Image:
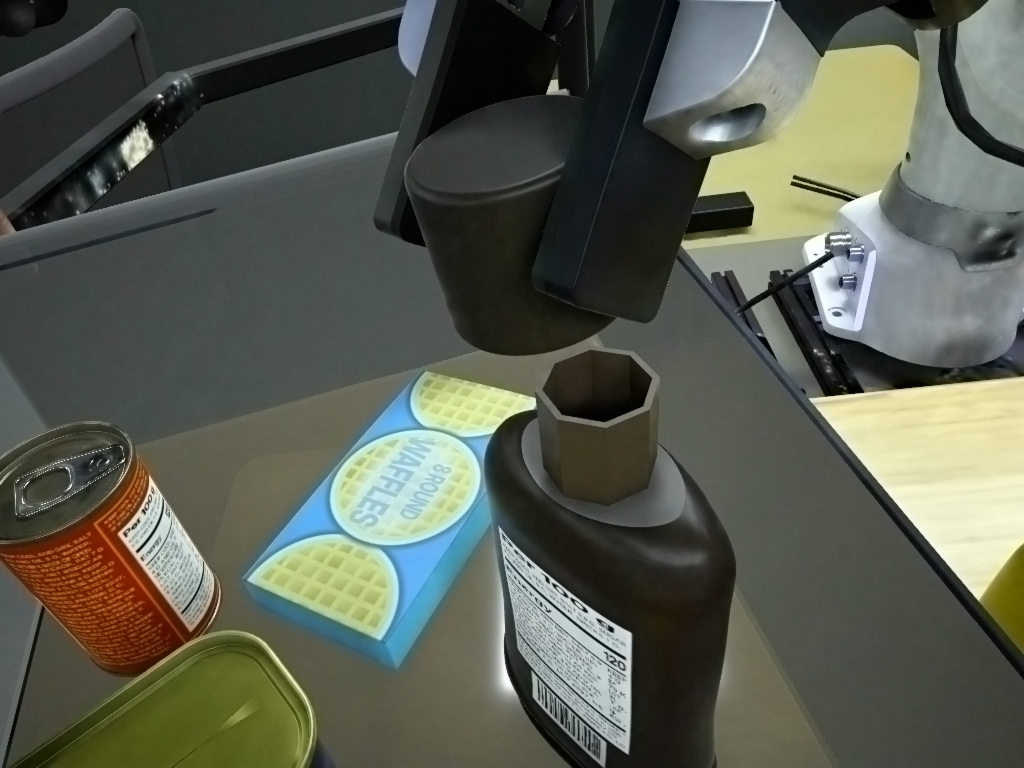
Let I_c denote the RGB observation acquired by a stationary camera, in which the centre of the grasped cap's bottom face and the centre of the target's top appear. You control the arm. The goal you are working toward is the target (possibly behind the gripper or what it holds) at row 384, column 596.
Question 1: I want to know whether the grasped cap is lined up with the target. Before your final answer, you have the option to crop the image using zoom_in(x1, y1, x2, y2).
zoom_in(260, 110, 860, 710)
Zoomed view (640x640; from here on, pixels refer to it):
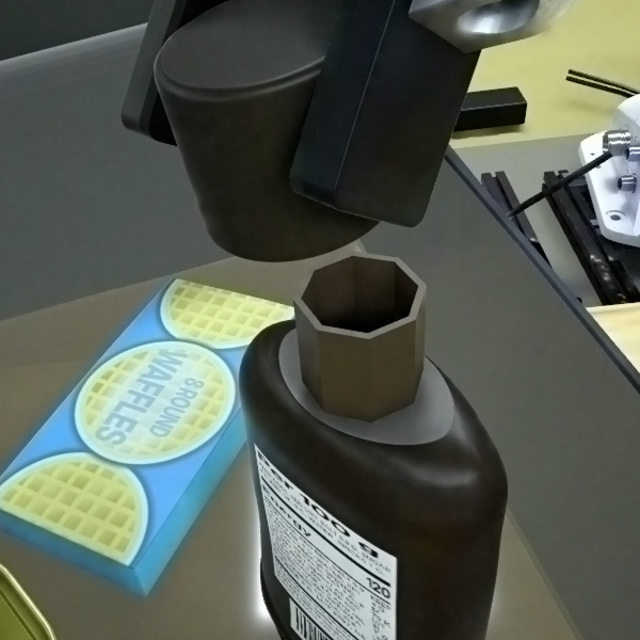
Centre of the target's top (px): (359, 292)
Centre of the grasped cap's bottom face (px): (301, 196)
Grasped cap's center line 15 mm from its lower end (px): (278, 110)
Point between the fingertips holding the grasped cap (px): (259, 179)
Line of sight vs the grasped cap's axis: 55°
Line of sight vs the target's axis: 48°
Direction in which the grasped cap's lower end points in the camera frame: [0.25, 0.71, 0.66]
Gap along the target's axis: 32.4 mm
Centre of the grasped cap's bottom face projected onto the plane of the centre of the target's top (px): (315, 346)
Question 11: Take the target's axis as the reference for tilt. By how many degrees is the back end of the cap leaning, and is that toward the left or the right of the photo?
8°, toward the left.
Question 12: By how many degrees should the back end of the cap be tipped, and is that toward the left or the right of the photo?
8°, toward the right.
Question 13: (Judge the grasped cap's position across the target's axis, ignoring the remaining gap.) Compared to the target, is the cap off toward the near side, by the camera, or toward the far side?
Toward the near side, 13.6 mm.
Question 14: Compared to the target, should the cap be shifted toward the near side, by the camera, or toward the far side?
Toward the far side, 13.6 mm.
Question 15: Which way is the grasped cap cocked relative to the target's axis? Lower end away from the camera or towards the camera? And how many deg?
1° away
